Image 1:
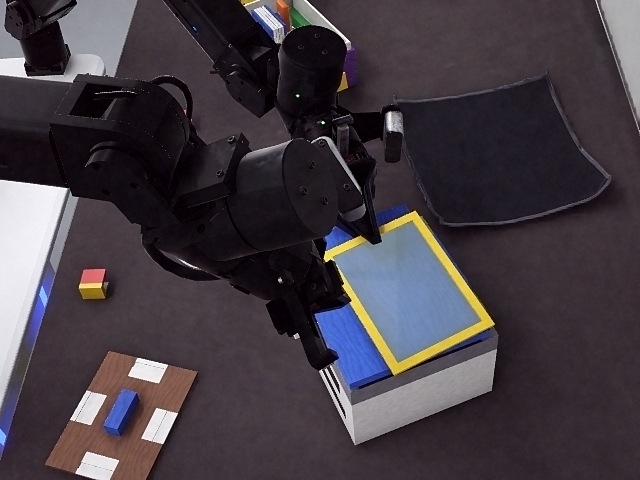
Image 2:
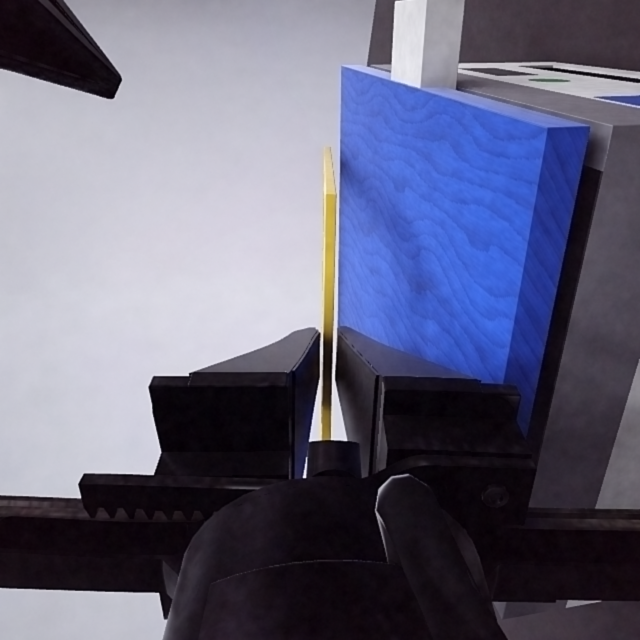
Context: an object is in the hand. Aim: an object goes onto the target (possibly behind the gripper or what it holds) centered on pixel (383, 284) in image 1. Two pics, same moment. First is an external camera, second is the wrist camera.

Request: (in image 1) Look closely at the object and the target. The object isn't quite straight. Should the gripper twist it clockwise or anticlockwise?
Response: clockwise
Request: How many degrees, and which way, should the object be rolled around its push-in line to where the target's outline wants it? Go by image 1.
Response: 5° clockwise.
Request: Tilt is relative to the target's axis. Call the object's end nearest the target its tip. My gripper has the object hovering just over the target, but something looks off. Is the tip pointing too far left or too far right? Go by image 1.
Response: Too far left.
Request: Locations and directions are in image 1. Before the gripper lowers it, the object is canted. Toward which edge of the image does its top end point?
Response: Right
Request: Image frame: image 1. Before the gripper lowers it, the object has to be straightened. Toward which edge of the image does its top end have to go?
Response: Left
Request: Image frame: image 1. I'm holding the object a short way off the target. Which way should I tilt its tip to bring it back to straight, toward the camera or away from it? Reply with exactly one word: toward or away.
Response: toward
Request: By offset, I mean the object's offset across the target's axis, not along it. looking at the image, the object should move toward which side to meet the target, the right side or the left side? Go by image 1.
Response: the left side
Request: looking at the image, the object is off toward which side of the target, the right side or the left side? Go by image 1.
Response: the right side
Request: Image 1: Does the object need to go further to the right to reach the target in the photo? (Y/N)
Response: N
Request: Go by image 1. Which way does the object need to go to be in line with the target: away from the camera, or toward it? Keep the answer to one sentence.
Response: It needs to go away from the camera.
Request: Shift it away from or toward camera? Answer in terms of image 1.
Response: Away
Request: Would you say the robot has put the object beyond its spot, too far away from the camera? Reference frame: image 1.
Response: No
